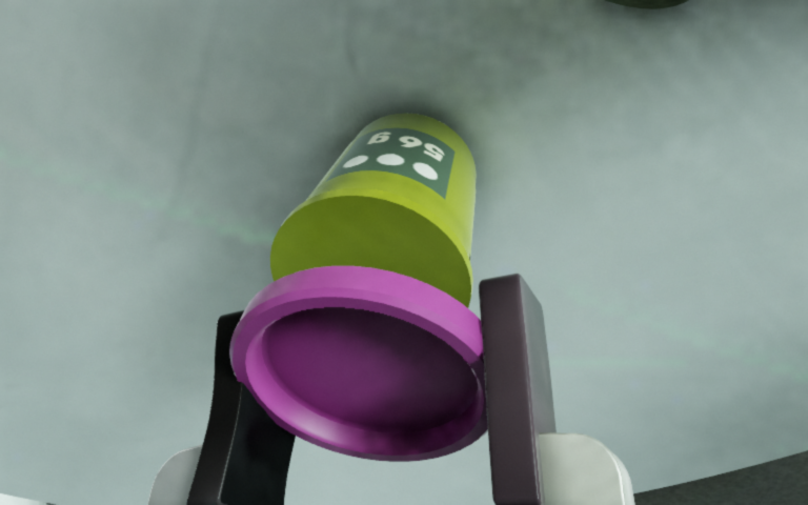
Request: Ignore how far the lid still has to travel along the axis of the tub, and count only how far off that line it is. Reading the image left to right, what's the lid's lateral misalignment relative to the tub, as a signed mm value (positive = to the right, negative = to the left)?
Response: +5 mm
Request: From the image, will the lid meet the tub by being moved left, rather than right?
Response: Yes
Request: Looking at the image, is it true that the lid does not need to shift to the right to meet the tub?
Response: Yes
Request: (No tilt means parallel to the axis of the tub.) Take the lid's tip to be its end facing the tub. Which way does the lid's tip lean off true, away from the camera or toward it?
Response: Toward
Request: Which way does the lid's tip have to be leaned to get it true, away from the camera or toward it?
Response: Away
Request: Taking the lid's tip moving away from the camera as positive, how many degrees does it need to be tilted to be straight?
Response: 3.8°
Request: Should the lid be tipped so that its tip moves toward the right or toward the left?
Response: Its tip should move toward the right.
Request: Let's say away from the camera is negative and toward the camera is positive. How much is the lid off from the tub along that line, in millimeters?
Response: +6 mm
